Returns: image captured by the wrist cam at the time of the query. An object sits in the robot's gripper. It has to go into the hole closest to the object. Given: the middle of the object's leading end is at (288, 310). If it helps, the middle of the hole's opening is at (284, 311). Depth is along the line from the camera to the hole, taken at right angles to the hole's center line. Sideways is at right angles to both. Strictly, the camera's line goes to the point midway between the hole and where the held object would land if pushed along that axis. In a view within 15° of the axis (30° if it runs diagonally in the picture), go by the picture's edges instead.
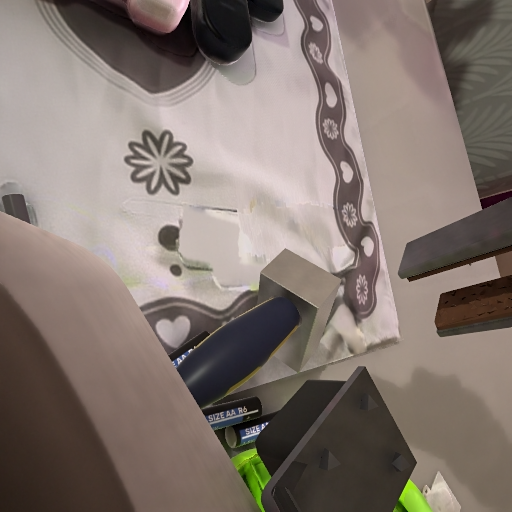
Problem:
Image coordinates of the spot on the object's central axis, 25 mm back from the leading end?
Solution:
(258, 333)
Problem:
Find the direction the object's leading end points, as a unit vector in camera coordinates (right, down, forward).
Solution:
[0.70, -0.43, 0.57]
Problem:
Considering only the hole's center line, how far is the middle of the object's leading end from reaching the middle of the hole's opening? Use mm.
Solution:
3.3 mm
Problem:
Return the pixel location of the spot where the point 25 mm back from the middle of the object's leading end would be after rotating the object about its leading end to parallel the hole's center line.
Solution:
(262, 339)
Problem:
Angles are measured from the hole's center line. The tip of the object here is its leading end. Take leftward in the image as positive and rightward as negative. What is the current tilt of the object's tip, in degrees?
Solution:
-9°
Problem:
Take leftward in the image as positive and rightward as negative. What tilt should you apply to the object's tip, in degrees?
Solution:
9°
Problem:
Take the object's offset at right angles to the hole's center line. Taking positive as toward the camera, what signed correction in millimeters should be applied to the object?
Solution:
-9.6 mm
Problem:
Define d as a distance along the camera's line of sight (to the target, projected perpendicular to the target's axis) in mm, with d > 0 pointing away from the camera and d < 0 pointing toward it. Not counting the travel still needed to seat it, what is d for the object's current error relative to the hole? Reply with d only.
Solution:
-9.6
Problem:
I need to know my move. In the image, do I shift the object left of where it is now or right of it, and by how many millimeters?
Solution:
Left of it, 1.0 mm
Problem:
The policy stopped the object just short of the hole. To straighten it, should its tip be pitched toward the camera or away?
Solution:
Its tip should be pitched toward the camera.
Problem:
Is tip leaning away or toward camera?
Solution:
away
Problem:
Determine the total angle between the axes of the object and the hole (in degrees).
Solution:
9
